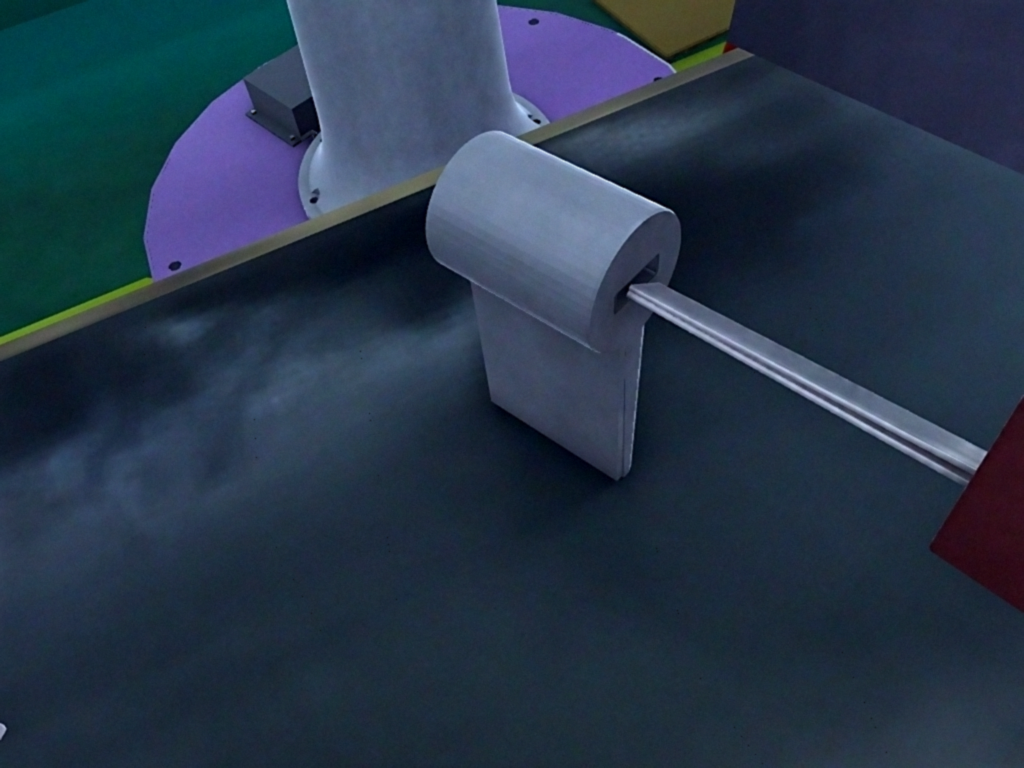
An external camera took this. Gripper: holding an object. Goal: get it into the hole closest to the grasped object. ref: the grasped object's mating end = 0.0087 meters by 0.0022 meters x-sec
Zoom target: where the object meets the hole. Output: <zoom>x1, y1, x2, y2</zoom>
<zoom>500, 70, 830, 400</zoom>
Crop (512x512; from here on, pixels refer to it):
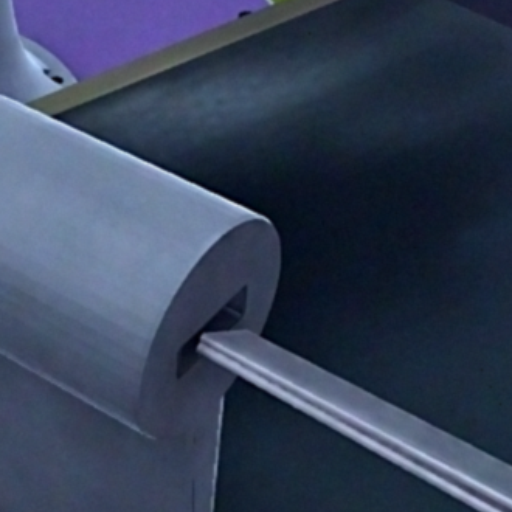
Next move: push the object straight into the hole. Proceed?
No. Tilt the object's tail end 5 degrees away from the viewer, pivoting on its leading end. Twist it 34 degrees anticlockwise, as seen from its tail end. Then guide it straight in.
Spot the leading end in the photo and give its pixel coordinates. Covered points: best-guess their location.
(221, 340)
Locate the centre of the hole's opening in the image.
(212, 331)
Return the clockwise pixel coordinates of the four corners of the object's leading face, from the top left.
(202, 332), (248, 329), (240, 347), (194, 352)
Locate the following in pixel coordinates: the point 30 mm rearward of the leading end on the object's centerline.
(493, 487)
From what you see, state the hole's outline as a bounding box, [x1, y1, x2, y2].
[180, 287, 244, 376]
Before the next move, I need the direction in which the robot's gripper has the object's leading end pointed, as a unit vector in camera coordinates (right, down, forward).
[-0.71, -0.48, 0.52]
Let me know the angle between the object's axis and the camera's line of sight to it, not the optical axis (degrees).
63 degrees
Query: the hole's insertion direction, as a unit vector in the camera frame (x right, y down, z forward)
[-0.76, -0.47, 0.45]
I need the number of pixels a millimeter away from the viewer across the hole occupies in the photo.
4.0
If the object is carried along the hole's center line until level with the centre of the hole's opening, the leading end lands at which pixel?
(209, 333)
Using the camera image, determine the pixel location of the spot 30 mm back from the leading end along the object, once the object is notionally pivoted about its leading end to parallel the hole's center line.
(503, 486)
